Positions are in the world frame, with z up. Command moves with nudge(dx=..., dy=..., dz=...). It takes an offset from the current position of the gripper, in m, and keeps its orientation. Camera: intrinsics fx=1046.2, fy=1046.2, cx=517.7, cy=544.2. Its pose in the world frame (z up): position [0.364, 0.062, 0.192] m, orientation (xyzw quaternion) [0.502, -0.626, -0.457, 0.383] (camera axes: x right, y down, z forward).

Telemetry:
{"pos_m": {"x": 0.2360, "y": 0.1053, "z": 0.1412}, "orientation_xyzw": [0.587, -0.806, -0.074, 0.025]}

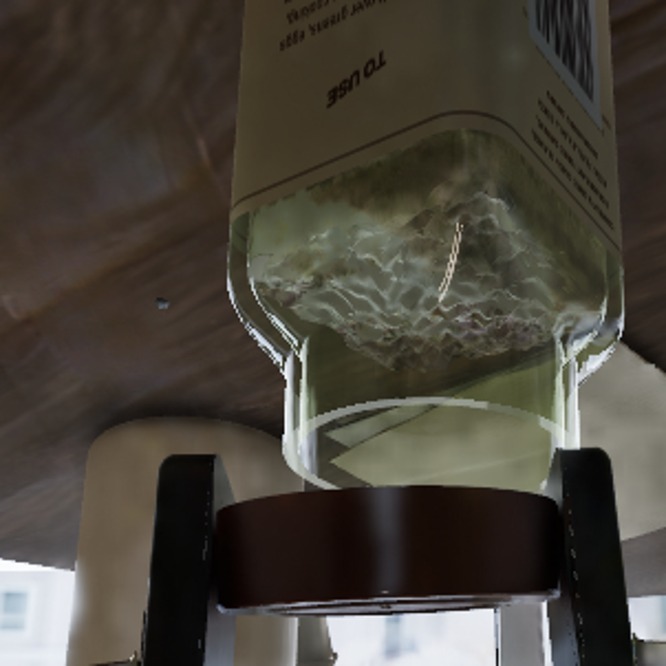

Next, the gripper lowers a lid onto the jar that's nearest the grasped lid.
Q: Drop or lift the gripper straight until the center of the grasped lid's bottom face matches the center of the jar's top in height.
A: nudge(dx=0.0000, dy=0.0000, dz=-0.0063)
